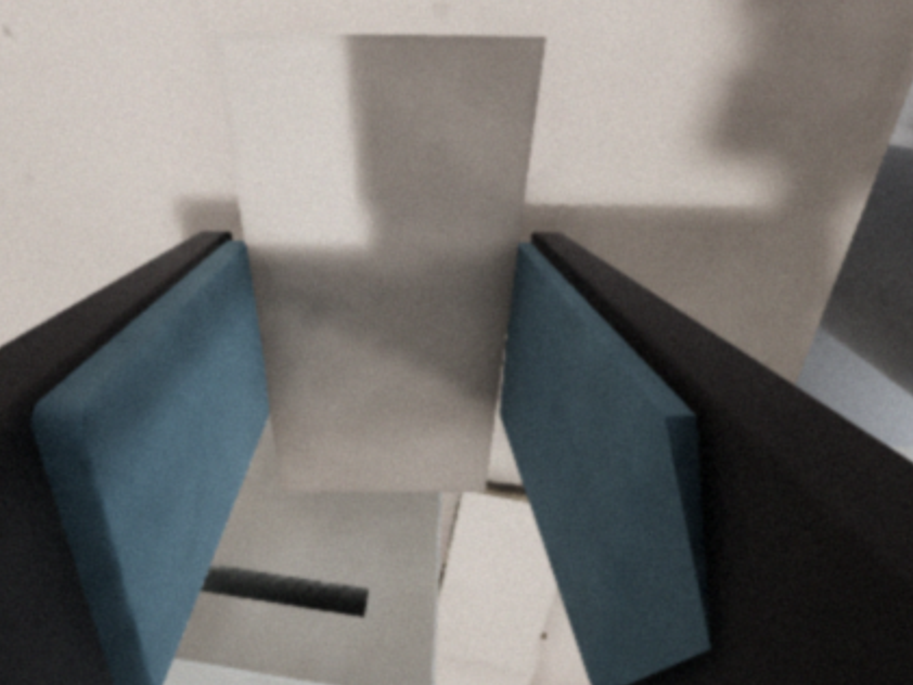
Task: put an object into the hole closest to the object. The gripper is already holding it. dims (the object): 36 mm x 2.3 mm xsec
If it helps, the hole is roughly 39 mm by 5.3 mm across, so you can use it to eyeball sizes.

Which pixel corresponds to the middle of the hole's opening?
(266, 586)
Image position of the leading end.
(383, 486)
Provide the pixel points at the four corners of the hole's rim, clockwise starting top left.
(176, 558), (369, 588), (364, 617), (161, 584)
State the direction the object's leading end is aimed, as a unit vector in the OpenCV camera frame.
[-0.01, 0.89, 0.45]
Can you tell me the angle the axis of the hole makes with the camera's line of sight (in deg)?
33
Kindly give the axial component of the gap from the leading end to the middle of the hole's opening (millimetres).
24.0
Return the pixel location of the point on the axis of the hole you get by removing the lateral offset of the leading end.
(260, 496)
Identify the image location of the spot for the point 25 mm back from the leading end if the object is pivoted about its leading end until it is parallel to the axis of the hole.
(392, 370)
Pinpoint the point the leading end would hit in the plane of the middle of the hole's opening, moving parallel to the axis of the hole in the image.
(377, 574)
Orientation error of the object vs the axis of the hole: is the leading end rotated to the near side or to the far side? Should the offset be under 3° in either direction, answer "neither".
neither
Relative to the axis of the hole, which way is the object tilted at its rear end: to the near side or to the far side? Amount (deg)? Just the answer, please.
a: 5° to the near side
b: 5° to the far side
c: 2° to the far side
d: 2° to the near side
d
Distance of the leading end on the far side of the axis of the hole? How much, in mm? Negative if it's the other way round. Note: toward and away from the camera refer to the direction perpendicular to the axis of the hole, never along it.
0.5
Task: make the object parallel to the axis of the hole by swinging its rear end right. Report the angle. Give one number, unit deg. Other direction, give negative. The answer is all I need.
4
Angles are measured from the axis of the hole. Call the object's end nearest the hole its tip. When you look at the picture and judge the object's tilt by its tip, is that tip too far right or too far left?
The tip is too far right.
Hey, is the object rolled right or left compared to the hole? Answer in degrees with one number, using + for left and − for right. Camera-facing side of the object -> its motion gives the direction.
-7
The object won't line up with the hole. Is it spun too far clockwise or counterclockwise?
It's spun 7° too far counterclockwise.
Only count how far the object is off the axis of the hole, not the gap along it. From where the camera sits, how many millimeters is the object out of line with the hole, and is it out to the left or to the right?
21.4 mm, to the right
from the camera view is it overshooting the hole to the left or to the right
to the right
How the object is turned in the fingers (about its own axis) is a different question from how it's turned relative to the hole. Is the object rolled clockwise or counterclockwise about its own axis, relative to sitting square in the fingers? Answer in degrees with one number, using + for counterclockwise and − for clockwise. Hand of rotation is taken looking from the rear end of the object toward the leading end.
0
